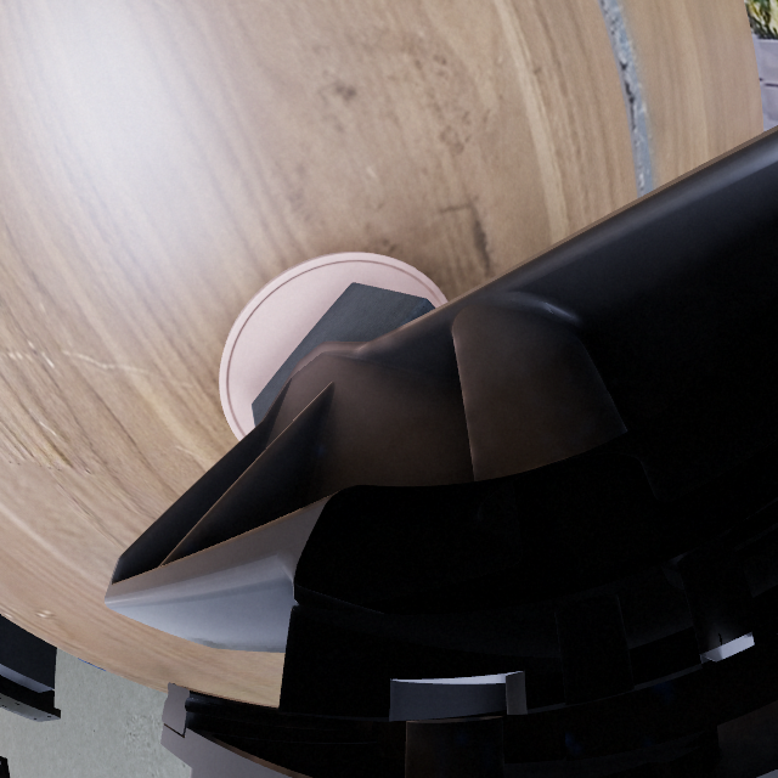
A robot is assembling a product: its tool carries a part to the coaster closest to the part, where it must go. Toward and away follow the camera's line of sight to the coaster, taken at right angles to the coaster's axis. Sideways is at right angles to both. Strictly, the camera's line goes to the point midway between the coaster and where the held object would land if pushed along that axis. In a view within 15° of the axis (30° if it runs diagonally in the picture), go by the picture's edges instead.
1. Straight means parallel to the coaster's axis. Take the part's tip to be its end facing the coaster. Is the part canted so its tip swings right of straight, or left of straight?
Left
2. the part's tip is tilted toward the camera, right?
no
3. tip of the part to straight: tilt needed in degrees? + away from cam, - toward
-9.1°
